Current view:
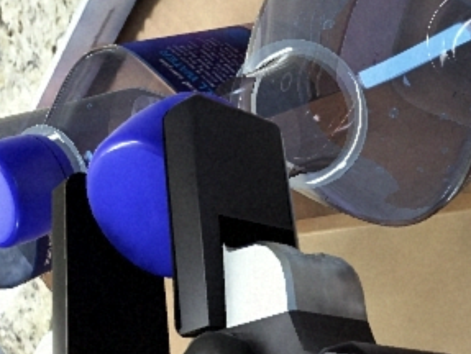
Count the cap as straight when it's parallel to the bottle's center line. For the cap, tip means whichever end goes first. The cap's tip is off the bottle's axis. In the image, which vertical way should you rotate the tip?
Down
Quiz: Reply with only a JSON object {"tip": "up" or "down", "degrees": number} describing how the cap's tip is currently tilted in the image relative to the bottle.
{"tip": "up", "degrees": 12}
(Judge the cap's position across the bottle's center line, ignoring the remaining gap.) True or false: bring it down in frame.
False
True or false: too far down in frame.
True
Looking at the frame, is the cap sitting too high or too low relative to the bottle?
Too low
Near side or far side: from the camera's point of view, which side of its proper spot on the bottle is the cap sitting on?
Far side
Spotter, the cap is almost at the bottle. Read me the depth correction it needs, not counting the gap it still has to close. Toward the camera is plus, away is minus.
+6.0 mm
